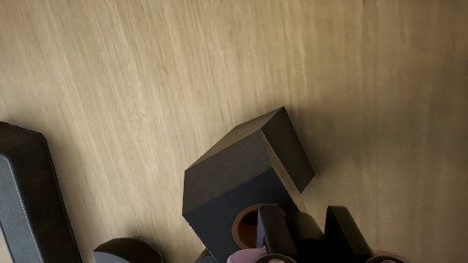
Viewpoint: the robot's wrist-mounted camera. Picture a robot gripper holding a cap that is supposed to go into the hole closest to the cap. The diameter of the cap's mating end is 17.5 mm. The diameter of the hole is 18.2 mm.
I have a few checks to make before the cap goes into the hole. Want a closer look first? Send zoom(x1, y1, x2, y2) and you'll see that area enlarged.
zoom(220, 63, 420, 263)
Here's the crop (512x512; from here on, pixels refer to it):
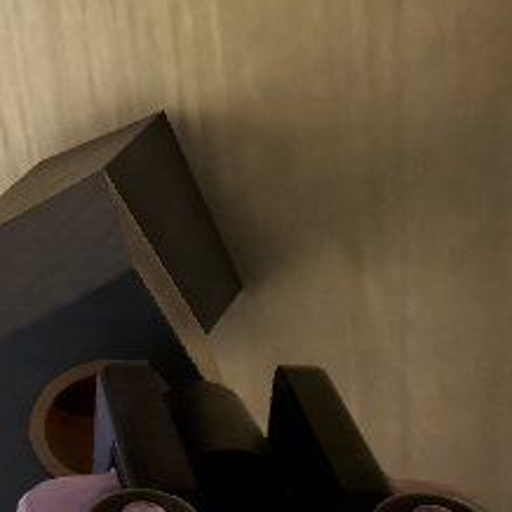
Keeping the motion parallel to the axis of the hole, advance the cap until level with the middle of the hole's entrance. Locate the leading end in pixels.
(187, 399)
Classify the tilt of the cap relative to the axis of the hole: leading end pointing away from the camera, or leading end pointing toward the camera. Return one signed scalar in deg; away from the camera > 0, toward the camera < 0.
7
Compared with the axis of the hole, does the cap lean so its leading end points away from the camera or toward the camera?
away
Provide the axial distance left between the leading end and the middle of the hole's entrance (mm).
7.8
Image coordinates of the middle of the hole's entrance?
(106, 426)
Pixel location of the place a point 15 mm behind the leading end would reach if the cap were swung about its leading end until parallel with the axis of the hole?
(218, 495)
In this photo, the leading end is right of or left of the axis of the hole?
right
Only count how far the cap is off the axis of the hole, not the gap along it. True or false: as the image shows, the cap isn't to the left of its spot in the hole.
True
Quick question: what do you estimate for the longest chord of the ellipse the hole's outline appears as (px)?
125
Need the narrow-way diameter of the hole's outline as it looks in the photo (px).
104
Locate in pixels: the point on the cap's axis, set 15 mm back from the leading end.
(215, 484)
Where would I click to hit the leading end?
(197, 430)
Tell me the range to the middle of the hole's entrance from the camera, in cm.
19.0 cm
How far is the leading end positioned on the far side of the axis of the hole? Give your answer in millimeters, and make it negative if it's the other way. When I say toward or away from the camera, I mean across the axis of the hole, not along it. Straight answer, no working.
-0.9
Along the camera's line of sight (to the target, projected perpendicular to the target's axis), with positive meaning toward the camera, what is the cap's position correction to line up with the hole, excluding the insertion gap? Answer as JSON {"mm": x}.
{"mm": -0.9}
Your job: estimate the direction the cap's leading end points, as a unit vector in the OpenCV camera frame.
[-0.04, -0.28, 0.96]
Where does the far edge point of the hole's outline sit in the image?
(119, 475)
